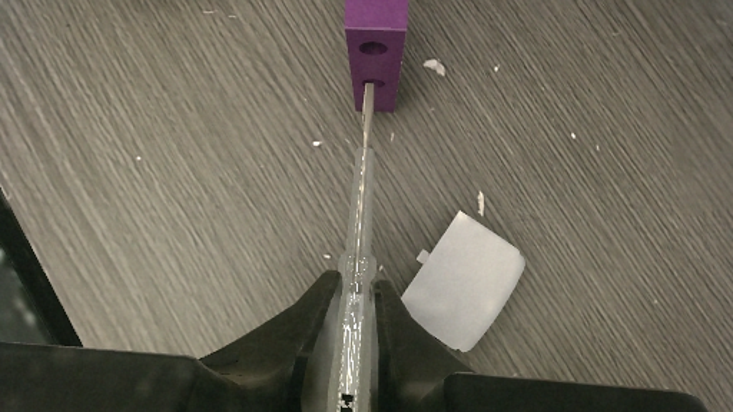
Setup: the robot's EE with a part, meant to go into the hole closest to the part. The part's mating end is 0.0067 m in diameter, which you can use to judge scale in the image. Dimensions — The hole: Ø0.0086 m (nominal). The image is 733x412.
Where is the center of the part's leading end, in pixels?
(370, 83)

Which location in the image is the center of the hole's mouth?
(373, 83)

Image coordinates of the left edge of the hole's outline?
(361, 83)

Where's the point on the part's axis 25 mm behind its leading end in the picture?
(365, 154)

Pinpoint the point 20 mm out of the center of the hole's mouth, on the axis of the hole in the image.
(370, 137)

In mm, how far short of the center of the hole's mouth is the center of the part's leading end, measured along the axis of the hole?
2.7 mm

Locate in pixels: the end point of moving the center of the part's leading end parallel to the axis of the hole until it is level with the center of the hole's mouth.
(370, 76)

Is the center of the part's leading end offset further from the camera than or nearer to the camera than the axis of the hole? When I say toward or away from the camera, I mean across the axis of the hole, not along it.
Nearer

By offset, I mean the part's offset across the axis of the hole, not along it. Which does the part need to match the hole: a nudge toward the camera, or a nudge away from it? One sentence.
It needs a nudge away from the camera.

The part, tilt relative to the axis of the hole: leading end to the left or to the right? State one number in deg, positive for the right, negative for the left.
1

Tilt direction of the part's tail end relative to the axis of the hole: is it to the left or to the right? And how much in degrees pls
Left, 1 degree
